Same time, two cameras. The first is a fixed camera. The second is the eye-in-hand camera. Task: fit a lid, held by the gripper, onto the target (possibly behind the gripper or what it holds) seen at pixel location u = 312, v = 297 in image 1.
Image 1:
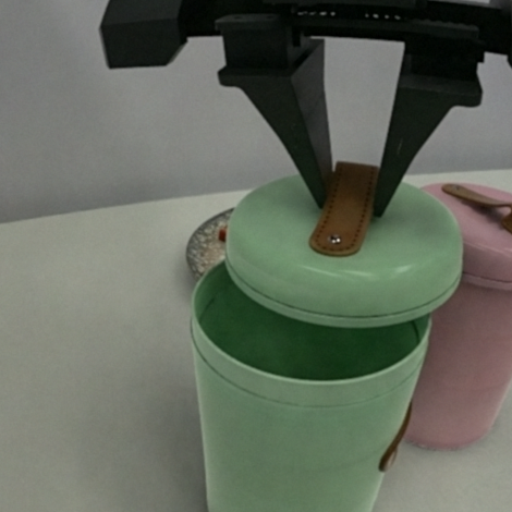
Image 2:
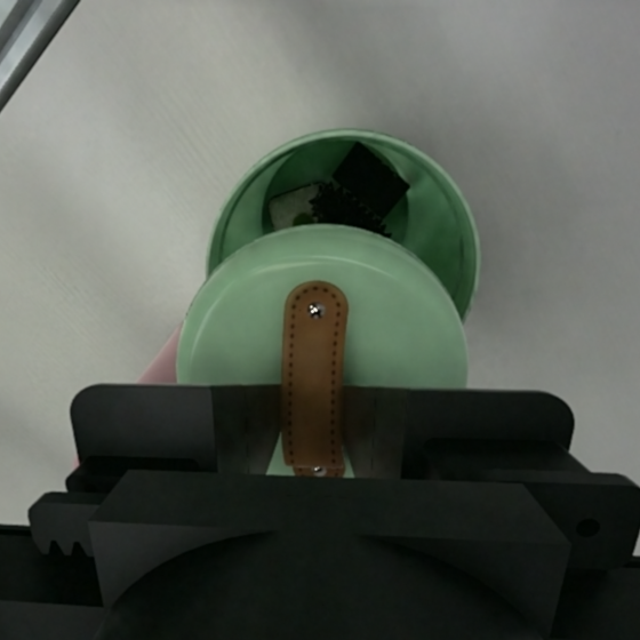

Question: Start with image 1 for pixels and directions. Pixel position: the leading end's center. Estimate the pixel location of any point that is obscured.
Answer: (344, 251)

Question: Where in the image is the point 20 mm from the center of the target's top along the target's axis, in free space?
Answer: (315, 256)

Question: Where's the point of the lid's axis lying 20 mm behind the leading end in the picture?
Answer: (346, 213)

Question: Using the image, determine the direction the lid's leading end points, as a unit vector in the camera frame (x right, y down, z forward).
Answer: [0.06, 0.84, 0.54]

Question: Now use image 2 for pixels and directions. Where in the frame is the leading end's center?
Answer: (317, 368)

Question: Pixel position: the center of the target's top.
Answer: (337, 285)

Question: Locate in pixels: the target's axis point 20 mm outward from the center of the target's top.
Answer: (338, 303)

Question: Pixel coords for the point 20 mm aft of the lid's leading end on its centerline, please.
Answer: (317, 392)

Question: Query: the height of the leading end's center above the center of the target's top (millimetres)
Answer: 7

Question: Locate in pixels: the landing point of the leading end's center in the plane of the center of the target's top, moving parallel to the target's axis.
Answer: (317, 360)

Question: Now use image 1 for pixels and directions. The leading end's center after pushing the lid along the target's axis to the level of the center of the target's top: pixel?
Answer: (342, 264)

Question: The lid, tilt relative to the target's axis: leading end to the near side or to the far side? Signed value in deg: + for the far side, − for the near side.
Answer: 2

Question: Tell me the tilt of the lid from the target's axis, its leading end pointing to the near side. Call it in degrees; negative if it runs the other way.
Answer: -2

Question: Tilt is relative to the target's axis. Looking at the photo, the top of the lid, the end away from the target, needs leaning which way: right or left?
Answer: right

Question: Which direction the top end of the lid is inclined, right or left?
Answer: It is inclined to the left.

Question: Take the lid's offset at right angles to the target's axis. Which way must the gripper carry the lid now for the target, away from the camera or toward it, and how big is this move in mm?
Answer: Toward the camera, 31 mm.

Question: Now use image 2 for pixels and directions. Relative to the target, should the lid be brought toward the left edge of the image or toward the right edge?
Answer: It should be brought toward the right edge.

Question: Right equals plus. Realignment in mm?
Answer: 8 mm
